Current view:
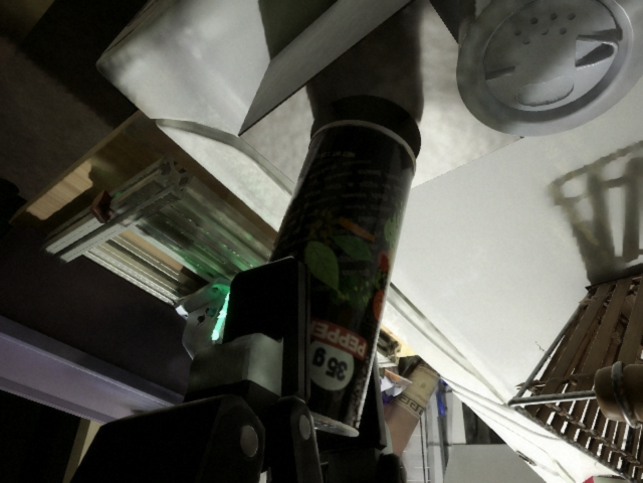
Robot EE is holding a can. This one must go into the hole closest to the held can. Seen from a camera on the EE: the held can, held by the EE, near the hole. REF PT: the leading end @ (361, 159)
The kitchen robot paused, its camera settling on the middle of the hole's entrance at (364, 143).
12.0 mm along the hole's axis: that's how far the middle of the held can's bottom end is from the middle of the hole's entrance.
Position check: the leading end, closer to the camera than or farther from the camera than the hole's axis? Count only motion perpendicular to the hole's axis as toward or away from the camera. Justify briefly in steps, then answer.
Leading end at (361, 159), hole at (364, 143)
Gap along the axis ≈ 12.0 mm
Pushed straight in, it lands at (365, 138)
Its miss has a component of 5.1 px closer to the camera
Scale that way ≈ 2.02 px/mm
Offset = 5.1 / 2.02 = 2.5 mm
Final answer: closer
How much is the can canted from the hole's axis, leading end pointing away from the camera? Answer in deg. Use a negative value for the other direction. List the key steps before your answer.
Leading end at (361, 159)
50 mm back along its center line: (326, 279)
If it were straight, that would be at (342, 271)
The difference has a component of 13.3 px farther from the camera
At about 1.71 px/mm, that's 13.3 / 1.71 = 7.8 mm
Its rear end leans asin(7.8 / 50) = 9° that way, so its leading end points closer to the camera
Final answer: -9
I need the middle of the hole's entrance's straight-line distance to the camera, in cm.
17.4 cm
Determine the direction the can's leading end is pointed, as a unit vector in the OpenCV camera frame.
[0.27, -0.85, 0.45]
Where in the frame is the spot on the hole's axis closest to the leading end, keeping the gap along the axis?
(361, 164)
